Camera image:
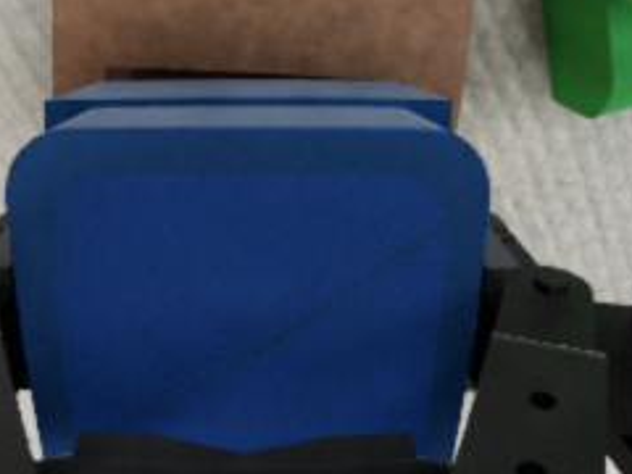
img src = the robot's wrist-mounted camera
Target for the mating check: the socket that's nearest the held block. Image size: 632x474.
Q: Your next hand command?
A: Tilt the held block's rear end 7° farther from the camera, pivoting on its leading end. Turn it 3° clockwise, as seen from its rear end. Then push it straight in.
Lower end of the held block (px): (248, 226)
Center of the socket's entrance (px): (247, 213)
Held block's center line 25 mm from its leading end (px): (248, 268)
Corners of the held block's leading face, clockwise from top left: (98, 81), (397, 81), (381, 350), (115, 351)
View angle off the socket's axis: 24°
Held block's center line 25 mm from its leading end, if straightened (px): (250, 284)
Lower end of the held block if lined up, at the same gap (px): (248, 227)
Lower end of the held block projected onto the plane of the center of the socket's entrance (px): (247, 212)
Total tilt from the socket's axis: 7°
